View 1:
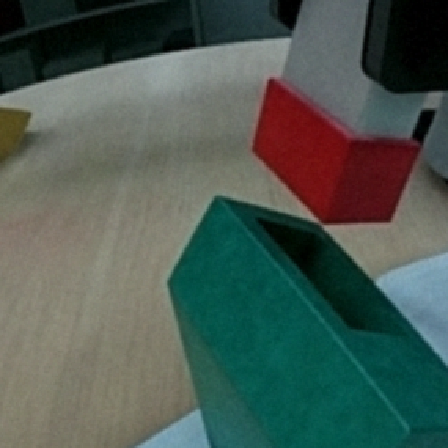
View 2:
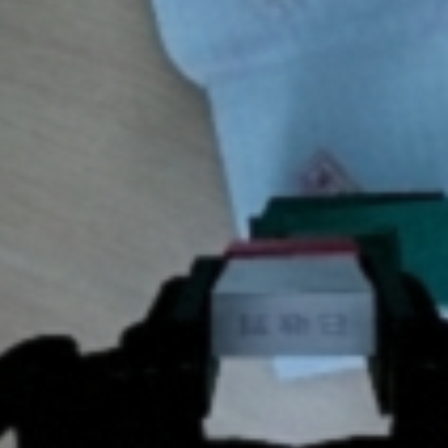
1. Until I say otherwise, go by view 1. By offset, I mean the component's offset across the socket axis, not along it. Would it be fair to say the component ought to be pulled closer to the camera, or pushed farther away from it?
pulled
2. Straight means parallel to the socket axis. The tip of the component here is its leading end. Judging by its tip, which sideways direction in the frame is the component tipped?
Right
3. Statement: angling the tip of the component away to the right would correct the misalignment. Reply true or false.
false
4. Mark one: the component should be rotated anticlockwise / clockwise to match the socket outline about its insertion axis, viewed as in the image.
anticlockwise
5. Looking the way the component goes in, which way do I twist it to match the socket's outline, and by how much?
Counterclockwise, 5°
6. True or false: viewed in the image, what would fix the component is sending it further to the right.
True
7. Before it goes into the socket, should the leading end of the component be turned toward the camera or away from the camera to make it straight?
toward
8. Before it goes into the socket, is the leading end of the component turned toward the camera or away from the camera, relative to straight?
away
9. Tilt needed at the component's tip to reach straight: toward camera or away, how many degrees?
Toward, 14°
